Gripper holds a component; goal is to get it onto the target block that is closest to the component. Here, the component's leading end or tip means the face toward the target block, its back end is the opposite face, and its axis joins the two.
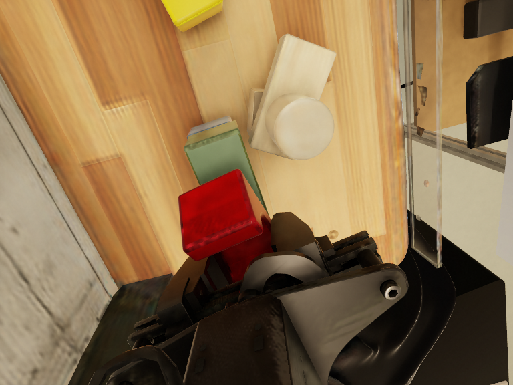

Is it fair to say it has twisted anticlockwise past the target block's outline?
Yes

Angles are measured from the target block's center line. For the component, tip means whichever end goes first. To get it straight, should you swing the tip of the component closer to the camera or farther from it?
farther

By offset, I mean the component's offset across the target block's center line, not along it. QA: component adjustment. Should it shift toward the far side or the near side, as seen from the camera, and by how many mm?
Near side, 7.0 mm

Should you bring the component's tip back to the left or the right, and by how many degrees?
The right, 6.7°

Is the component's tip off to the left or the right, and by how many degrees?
The left, 6.7°

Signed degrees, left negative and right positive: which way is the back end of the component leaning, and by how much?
+6.7°

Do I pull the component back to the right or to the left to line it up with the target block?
left

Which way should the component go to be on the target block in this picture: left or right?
left
